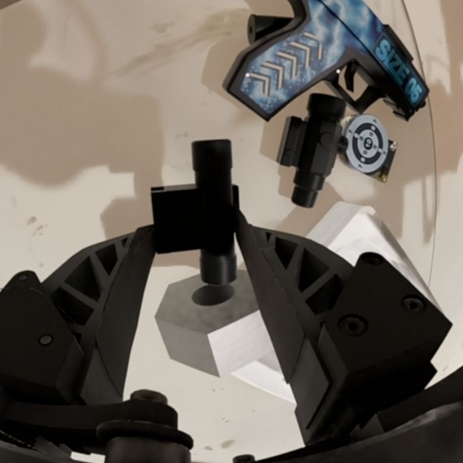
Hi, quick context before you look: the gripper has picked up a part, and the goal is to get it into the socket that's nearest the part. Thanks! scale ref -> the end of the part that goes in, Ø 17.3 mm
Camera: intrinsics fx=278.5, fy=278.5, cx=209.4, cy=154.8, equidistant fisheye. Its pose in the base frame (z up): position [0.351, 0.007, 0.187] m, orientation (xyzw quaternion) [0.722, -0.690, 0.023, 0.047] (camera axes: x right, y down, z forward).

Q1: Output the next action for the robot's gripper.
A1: Tilt the part's rear end 8° left, pivoting on its leading end. Shift the part 4.5 mm left and 2.2 mm farther from the camera. Then guide it straight in.
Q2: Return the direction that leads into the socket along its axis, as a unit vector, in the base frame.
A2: [-0.97, -0.24, 0.00]
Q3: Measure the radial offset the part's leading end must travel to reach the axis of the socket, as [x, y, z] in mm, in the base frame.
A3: [-1.1, 4.4, -2.3]
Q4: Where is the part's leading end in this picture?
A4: [219, 278]
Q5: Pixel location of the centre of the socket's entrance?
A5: [212, 293]
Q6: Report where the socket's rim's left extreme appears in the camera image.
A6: [191, 298]
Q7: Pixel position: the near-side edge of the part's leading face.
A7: [221, 287]
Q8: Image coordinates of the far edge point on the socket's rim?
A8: [210, 283]
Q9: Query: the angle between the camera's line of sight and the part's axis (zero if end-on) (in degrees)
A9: 62°
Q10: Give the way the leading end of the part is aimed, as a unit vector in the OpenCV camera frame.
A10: [0.06, 1.00, 0.04]
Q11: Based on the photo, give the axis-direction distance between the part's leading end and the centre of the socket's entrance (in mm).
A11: 9.2 mm
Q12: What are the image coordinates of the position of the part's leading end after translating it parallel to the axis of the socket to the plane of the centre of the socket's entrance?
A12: [222, 294]
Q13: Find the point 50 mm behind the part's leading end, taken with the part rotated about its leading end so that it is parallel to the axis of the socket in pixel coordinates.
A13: [197, 174]
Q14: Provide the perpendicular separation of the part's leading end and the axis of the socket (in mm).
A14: 5.0 mm
